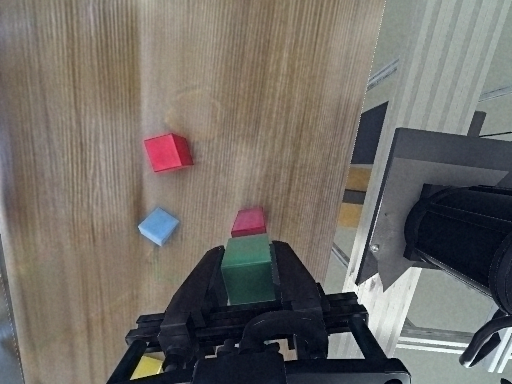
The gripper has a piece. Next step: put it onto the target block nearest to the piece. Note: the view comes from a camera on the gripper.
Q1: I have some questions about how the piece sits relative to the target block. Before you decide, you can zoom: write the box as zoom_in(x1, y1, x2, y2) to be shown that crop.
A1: zoom_in(200, 210, 300, 310)
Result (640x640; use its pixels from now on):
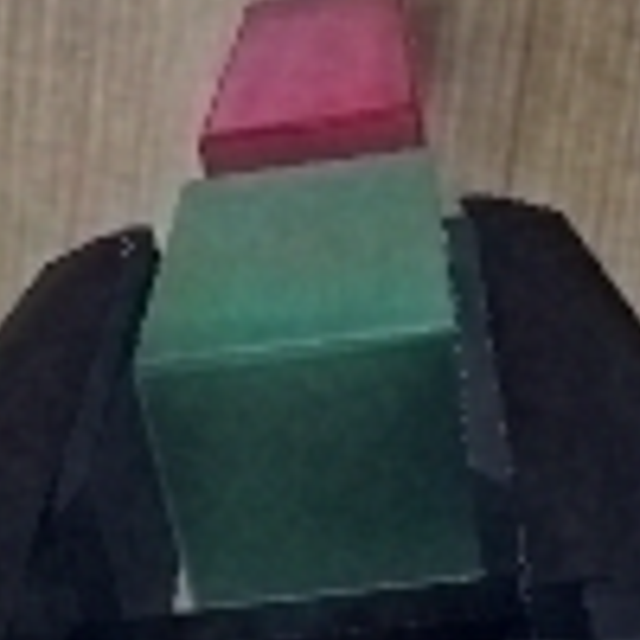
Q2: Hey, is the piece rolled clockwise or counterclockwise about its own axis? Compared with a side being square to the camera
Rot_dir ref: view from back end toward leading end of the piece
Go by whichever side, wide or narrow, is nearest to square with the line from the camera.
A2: Counterclockwise
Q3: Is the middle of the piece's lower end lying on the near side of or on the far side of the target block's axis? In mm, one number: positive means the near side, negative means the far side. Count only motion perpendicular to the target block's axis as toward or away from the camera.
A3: 1.0
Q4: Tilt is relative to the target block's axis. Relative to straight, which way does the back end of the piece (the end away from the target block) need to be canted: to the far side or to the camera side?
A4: Camera side
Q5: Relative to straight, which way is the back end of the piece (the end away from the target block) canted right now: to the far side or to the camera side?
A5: Far side
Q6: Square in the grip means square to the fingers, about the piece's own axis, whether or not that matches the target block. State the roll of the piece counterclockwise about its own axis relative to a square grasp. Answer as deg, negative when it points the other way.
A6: 1
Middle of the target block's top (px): (325, 228)
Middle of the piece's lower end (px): (325, 268)
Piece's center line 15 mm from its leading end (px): (322, 360)
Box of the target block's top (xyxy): [193, 106, 452, 345]
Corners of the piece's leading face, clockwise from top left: (180, 177), (432, 143), (463, 354), (226, 384)
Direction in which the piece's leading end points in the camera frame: [-0.01, -0.29, 0.96]
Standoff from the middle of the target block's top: 11.1 mm
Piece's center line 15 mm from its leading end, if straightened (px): (321, 346)
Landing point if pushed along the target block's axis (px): (328, 221)
